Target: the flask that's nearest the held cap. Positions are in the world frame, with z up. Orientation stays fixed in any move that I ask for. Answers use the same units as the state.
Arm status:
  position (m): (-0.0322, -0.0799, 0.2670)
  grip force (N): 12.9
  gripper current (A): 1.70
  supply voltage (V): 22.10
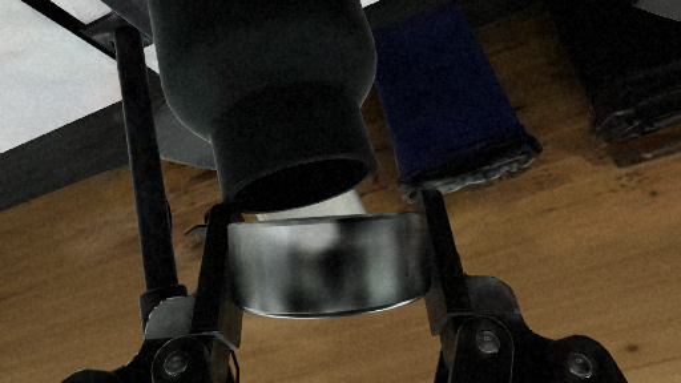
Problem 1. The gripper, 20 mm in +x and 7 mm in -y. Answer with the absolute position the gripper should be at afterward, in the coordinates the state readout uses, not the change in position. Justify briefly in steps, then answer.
Now at (-0.0322, -0.0799, 0.2670)
Move by (0.0200, -0.0070, 0.0000)
x: -0.0322 + 0.0200 = -0.0122
y: -0.0799 - 0.0070 = -0.0869
z: 0.2670 + 0.0000 = 0.2670
Final answer: (-0.0122, -0.0869, 0.2670)
